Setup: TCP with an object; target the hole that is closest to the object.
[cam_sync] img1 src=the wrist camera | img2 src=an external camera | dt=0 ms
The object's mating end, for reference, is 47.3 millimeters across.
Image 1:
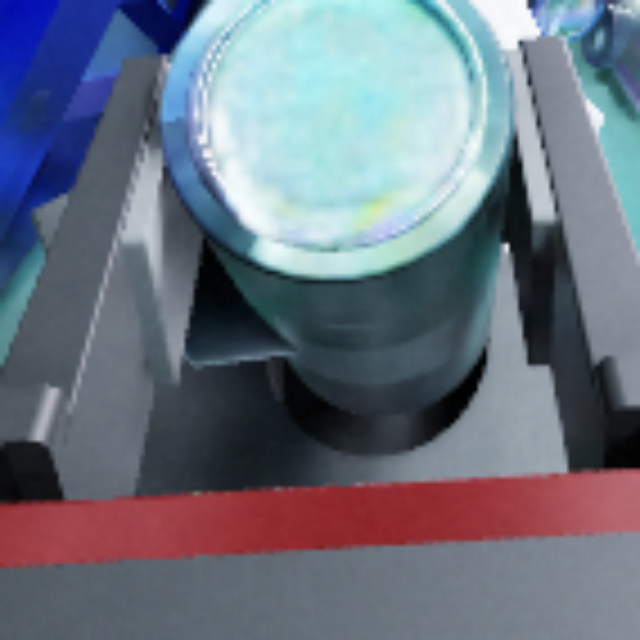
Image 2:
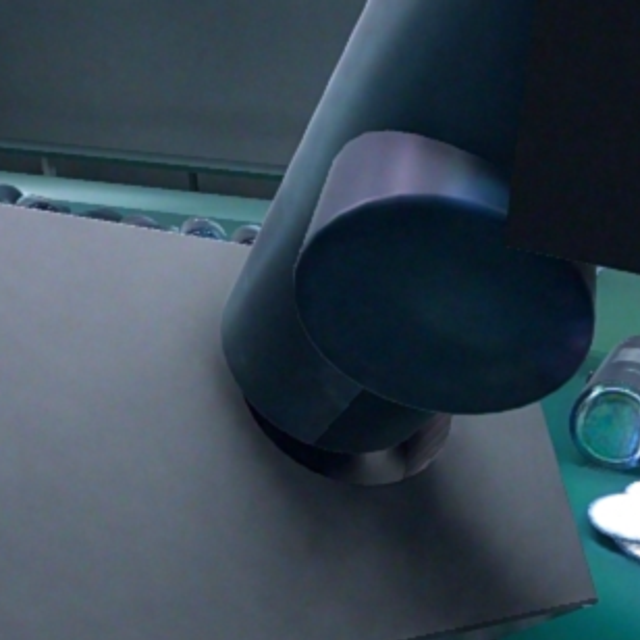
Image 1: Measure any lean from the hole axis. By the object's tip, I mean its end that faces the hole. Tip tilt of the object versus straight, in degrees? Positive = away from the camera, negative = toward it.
+3.5°
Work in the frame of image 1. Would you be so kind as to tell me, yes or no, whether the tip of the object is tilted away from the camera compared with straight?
Yes
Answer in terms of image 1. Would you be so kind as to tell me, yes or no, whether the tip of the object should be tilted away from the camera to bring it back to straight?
No
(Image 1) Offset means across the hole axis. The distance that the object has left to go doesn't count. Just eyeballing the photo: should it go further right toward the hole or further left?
It should go further left.
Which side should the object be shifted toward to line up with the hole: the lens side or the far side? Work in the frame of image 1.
the lens side
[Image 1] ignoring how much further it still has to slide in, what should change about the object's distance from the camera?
make it closer
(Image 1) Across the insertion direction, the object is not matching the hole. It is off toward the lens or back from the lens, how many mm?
Back from the lens, 6 mm.
